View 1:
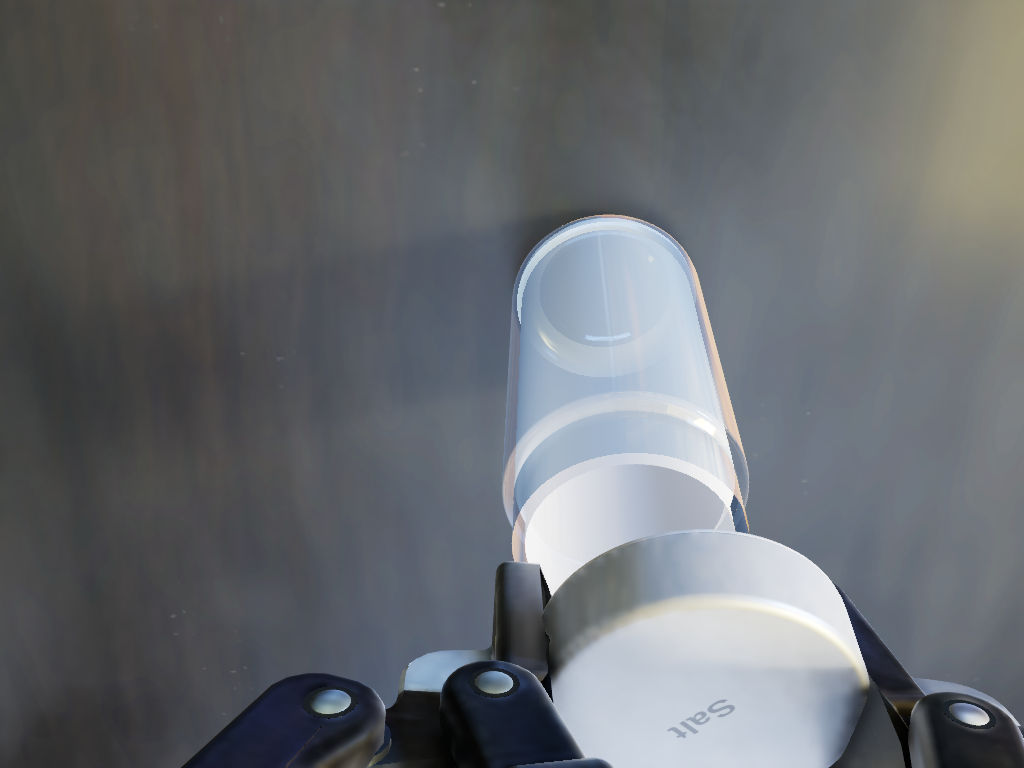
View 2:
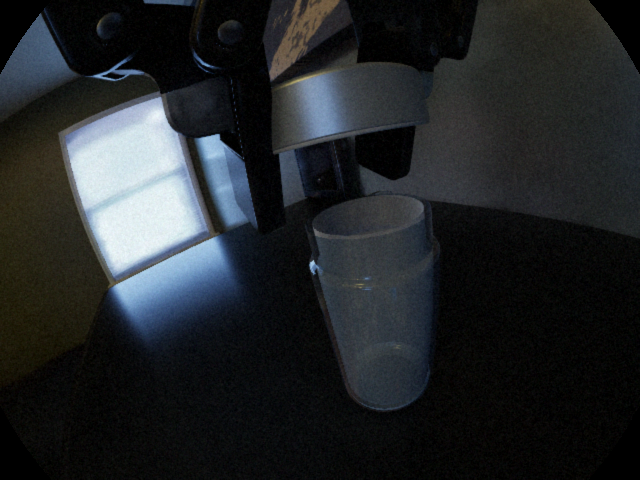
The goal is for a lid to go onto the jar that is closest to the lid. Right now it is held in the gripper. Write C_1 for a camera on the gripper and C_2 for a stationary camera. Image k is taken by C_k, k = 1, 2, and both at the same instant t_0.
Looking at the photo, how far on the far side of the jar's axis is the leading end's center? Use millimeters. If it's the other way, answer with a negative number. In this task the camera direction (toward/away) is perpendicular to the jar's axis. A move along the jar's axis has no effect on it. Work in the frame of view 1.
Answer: -2

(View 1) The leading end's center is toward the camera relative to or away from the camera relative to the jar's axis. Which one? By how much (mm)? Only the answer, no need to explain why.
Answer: 2 mm toward

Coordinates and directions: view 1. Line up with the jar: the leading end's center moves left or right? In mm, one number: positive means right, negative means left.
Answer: -7

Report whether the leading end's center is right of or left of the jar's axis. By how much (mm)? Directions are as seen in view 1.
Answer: 7 mm right

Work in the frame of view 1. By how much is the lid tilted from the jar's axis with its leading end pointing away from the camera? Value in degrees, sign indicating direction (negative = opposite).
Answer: 0

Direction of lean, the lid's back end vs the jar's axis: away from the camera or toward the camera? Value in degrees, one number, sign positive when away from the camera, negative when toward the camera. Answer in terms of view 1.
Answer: 0

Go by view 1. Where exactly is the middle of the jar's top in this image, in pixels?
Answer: (625, 500)

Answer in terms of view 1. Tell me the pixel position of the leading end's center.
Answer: (689, 641)

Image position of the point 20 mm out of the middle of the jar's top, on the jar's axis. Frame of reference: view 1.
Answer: (633, 584)

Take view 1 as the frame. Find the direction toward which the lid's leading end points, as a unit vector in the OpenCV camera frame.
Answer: [0.02, -0.57, 0.82]

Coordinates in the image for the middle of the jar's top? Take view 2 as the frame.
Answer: (372, 244)

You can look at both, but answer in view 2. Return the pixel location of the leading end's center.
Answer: (343, 136)

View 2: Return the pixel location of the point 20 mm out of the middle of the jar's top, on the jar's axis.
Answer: (362, 184)

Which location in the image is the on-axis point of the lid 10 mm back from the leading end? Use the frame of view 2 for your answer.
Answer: (335, 100)

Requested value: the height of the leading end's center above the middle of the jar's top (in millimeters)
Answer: 35

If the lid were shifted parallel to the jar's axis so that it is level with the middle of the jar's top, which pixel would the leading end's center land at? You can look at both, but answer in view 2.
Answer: (366, 256)

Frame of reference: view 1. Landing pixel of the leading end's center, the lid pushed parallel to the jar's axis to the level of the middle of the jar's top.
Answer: (665, 485)

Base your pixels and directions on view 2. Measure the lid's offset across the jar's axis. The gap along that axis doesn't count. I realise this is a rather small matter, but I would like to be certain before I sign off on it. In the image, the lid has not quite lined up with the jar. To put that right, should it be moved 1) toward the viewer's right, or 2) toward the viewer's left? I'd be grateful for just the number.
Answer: 1

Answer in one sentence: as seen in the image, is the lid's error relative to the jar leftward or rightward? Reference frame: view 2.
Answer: Its error is leftward.
